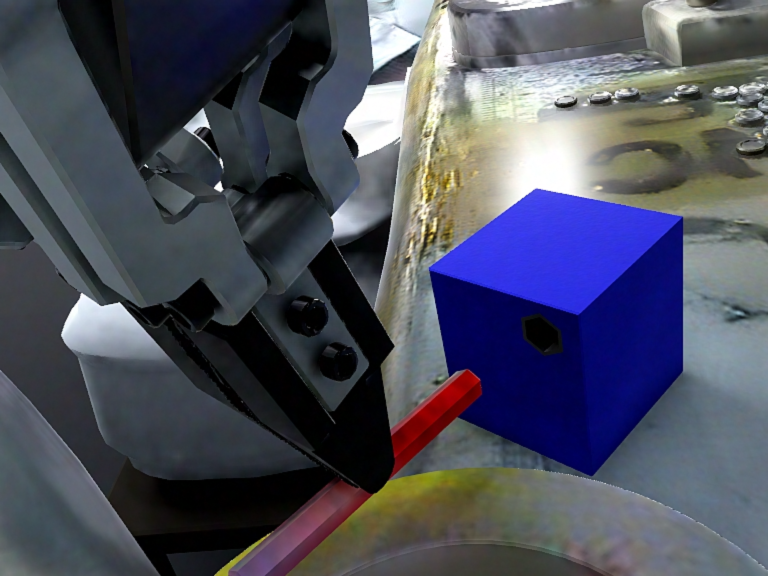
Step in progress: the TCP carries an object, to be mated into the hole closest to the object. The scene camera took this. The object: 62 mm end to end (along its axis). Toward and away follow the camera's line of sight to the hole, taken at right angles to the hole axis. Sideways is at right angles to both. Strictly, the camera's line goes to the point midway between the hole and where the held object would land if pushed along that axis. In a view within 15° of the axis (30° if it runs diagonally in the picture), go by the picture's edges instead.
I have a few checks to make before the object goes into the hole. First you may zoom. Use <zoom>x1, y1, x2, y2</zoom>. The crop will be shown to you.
<zoom>380, 280, 610, 510</zoom>
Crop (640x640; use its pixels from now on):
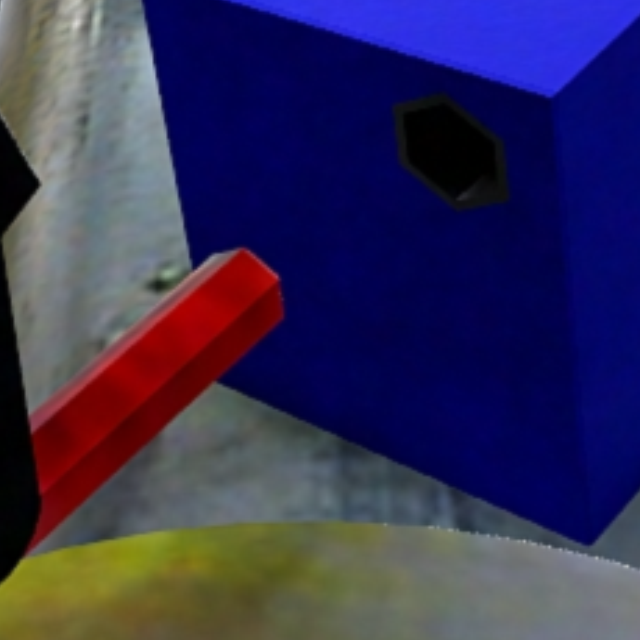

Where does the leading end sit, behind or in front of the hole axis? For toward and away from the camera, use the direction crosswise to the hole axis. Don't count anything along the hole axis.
behind

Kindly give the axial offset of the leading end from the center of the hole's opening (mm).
15 mm

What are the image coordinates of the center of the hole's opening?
(450, 152)

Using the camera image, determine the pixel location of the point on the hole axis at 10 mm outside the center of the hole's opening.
(371, 225)

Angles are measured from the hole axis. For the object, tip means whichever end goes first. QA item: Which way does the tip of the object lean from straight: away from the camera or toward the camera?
The tip leans 2° away from the camera.

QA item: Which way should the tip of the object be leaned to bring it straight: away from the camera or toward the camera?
The tip should be leaned 2° toward the camera.

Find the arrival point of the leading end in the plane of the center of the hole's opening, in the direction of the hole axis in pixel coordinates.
(371, 175)

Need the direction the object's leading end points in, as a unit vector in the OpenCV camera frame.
[0.66, -0.48, 0.58]

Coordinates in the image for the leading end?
(253, 281)
